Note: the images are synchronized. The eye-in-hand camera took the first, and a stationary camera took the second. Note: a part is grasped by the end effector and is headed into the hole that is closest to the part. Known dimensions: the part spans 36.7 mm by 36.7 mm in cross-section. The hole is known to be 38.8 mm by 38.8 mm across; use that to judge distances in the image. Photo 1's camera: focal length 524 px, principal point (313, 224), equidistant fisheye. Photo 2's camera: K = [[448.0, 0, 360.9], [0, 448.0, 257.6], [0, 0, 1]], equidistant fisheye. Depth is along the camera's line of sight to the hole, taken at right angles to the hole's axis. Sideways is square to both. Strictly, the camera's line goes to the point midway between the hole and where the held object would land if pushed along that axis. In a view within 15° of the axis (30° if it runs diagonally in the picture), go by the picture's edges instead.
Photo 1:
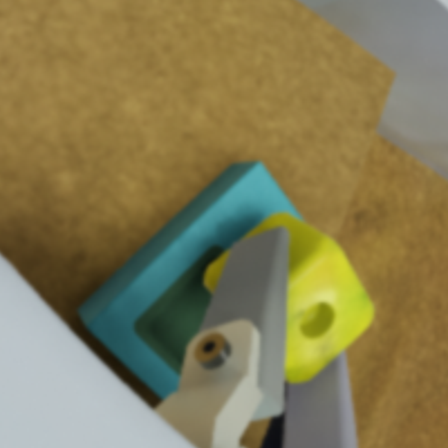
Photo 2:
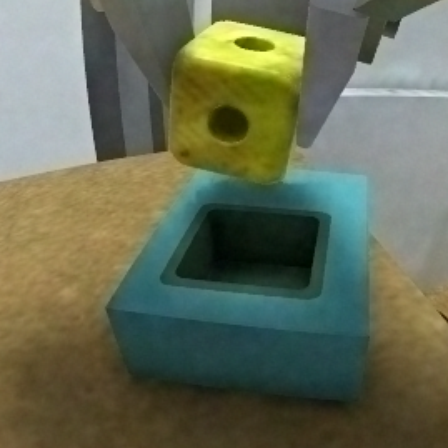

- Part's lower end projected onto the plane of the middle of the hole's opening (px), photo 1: (237, 266)
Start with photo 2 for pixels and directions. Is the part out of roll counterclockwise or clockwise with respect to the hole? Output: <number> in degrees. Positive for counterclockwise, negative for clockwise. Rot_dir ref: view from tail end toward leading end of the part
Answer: -1
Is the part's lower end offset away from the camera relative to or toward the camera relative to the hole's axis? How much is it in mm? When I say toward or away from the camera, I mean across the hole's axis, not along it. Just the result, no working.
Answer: Away, 24.7 mm
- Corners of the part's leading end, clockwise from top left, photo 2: (206, 112), (300, 134), (279, 191), (167, 165)
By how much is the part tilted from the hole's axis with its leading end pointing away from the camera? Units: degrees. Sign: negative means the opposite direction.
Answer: 11
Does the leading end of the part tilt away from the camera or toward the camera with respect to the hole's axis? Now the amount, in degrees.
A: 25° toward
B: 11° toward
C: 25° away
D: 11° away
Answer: D
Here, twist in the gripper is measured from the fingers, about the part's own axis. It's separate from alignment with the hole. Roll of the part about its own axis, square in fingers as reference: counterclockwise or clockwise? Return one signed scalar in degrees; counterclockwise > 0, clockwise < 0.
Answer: 2
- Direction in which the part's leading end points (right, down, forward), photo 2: [-0.27, 0.68, 0.68]
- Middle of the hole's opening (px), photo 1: (211, 324)
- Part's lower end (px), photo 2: (238, 147)
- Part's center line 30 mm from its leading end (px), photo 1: (306, 311)
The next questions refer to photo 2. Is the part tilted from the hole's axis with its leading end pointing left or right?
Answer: Left
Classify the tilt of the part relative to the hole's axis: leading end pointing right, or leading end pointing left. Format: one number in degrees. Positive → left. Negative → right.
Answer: 8
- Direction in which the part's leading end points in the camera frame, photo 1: [-0.52, -0.30, 0.80]
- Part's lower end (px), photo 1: (263, 274)
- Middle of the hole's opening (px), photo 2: (252, 244)
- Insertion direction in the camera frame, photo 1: [-0.54, -0.07, 0.84]
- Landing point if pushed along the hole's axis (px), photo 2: (240, 205)
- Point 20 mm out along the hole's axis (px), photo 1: (232, 338)
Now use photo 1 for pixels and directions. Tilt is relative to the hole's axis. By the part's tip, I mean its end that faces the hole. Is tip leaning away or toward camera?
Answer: toward
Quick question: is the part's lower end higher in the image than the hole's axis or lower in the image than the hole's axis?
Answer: Higher
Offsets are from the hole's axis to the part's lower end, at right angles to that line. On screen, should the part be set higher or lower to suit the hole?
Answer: lower
